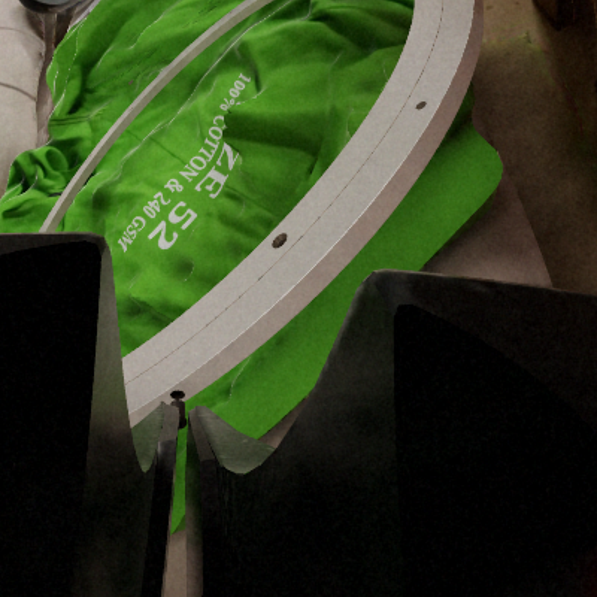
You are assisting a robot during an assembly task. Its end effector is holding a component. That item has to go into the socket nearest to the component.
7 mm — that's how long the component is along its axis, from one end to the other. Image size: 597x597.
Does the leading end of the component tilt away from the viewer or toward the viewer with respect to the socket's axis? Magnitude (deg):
Hard to tell from this view: somewhere between 15 degrees toward and 18 degrees away. I'd look again from closer, or from another side.

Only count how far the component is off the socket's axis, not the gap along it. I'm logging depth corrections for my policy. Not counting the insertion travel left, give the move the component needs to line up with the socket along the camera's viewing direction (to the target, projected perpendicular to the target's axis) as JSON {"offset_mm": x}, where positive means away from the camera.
{"offset_mm": 6.1}

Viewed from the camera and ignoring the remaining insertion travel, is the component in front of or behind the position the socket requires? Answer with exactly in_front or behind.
in_front

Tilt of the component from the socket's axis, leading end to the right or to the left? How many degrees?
Hard to tell from this view: somewhere between 29 degrees left and 4 degrees right. A closer look or another angle would help.
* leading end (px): [177, 404]
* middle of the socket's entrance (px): [177, 395]
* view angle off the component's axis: 54 degrees
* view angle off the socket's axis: 51 degrees
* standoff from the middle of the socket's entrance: 8.4 mm
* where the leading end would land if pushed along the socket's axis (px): [177, 381]
